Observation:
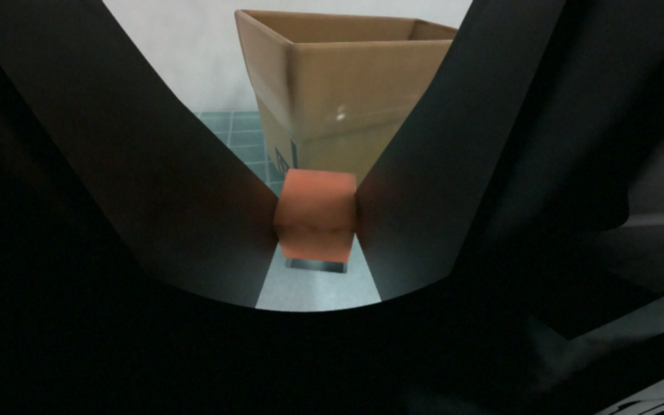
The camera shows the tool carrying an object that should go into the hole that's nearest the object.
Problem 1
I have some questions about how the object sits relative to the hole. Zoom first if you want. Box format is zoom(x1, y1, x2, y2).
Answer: zoom(220, 150, 370, 300)
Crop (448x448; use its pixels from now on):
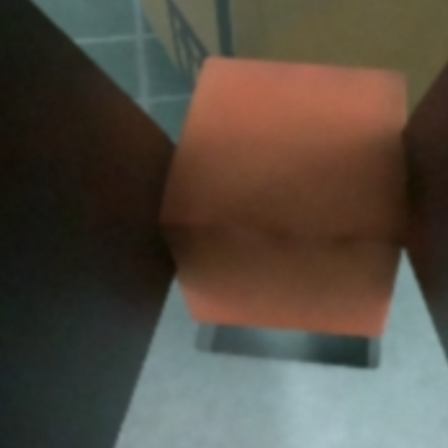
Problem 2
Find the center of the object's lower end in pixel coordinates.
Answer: (297, 248)
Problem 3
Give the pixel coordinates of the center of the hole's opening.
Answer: (297, 278)
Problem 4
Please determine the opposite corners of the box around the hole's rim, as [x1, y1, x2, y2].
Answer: [192, 202, 383, 370]
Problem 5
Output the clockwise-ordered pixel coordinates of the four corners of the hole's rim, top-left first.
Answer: (228, 202), (383, 219), (379, 370), (192, 350)
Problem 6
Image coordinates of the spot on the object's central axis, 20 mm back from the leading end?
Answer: (295, 190)
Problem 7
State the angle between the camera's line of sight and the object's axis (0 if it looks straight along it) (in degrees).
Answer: 30
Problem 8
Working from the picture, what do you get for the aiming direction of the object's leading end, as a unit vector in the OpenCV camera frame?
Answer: [-0.03, 0.60, 0.80]
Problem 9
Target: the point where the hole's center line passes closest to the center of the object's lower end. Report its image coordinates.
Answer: (299, 247)
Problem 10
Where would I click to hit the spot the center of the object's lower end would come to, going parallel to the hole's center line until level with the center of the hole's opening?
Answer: (295, 279)
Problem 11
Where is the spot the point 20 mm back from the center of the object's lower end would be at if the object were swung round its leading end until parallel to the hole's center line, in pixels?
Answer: (301, 185)
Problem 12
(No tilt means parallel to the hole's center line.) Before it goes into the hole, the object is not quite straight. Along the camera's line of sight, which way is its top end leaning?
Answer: Toward the camera
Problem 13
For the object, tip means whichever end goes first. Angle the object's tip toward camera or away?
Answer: toward
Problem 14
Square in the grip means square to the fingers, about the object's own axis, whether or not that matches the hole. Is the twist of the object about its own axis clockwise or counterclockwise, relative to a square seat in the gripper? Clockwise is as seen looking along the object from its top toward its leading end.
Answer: clockwise
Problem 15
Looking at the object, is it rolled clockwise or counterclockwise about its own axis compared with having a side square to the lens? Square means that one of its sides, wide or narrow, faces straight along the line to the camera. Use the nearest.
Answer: clockwise
